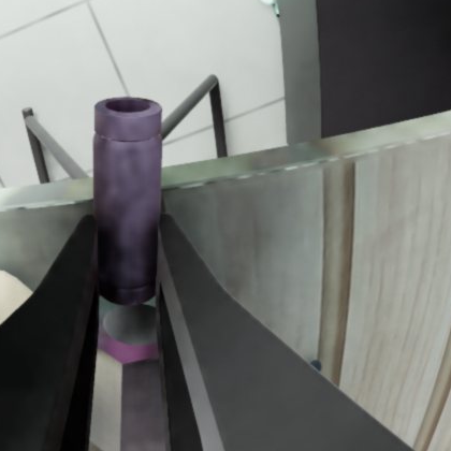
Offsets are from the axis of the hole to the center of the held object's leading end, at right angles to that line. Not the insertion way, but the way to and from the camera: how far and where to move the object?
4.9 mm closer to the camera
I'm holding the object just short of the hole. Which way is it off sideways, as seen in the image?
Left.
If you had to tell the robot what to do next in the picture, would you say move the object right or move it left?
I'd say move it right.
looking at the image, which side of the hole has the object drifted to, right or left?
left
